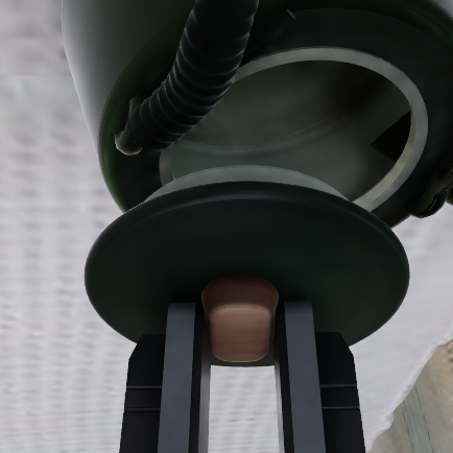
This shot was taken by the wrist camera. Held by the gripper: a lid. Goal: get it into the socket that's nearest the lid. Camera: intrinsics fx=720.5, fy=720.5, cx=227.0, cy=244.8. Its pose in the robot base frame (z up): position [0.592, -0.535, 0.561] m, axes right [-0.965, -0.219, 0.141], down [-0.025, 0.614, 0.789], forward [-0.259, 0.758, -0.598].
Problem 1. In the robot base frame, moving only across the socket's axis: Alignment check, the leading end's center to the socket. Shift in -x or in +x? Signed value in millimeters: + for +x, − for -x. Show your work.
Move right ≈ 13.9 mm, along [-0.91, -0.41, 0.00]
Move away from the camera ≈ 2.2 mm, along [-0.41, 0.91, 0.00]
x: 13.9 × -0.91 + 2.2 × -0.41 = -13.6 mm
=> -13.6
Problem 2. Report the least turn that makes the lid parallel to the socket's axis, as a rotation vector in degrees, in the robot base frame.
[3, -8, 0]
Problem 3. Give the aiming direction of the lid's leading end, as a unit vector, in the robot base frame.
[-0.14, -0.05, -0.99]
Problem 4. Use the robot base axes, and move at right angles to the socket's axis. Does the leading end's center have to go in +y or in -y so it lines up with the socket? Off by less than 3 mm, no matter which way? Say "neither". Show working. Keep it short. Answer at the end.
Move right ≈ 13.9 mm, along [-0.91, -0.41, 0.00]
Move away from the camera ≈ 2.2 mm, along [-0.41, 0.91, 0.00]
y: 13.9 × -0.41 + 2.2 × 0.91 = -3.7 mm
=> -y
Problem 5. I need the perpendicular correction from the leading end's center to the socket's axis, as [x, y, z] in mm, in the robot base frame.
[-13.6, -3.6, 0.0]
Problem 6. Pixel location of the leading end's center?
(245, 240)
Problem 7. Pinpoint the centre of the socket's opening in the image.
(294, 160)
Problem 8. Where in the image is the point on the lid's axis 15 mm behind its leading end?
(246, 304)
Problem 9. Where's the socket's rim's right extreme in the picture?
(416, 130)
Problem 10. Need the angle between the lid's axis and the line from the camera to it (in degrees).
54
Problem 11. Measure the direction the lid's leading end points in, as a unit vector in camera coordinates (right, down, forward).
[0.01, -0.81, 0.59]
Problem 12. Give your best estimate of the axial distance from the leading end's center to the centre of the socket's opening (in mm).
20.1
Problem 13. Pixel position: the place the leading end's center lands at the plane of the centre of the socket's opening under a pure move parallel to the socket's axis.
(231, 168)
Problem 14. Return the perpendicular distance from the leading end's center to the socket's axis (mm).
14.1
